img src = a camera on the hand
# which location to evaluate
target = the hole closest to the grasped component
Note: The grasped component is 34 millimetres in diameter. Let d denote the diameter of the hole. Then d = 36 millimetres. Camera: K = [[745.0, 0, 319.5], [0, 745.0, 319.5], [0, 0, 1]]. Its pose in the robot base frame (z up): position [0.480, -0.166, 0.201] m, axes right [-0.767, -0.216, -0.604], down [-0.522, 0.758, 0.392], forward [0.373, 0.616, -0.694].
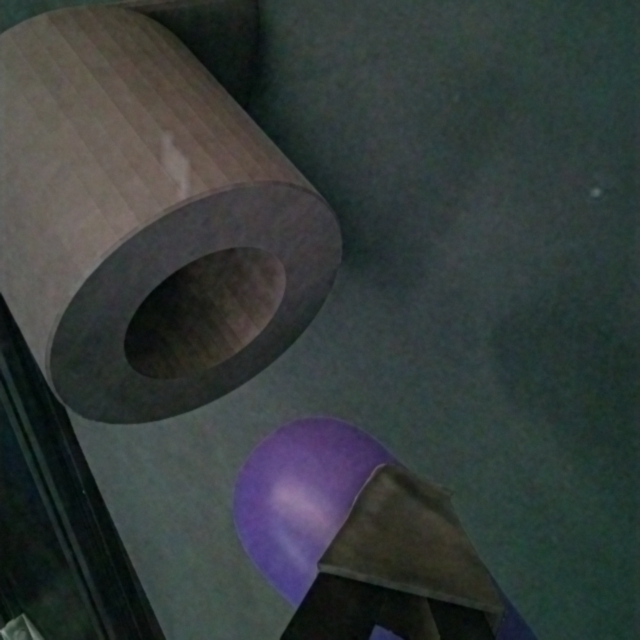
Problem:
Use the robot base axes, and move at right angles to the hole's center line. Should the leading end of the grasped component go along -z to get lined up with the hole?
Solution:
No
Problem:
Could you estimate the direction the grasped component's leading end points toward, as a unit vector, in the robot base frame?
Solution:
[0.99, -0.09, -0.08]
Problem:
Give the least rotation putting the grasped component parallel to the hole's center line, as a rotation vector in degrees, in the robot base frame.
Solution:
[1, 11, -1]
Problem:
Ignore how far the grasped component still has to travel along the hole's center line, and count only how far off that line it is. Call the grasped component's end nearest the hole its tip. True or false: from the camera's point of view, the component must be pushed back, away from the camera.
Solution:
False
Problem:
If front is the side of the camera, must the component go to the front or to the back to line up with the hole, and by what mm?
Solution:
To the front, 18 mm.
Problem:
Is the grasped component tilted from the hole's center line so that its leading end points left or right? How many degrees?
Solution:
Left, 10 degrees
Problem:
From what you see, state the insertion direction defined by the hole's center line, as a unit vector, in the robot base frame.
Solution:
[0.96, -0.11, -0.27]
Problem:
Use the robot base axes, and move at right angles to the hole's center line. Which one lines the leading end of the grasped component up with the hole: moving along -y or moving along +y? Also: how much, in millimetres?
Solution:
-y, 18 mm
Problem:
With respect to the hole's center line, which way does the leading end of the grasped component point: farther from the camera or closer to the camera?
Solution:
Closer
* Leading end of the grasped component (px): (263, 446)
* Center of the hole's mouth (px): (209, 316)
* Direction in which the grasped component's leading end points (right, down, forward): [-0.69, -0.62, 0.37]
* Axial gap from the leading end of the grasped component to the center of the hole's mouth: 22 mm
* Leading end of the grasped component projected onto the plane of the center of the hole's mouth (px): (212, 369)
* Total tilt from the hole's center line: 11 degrees
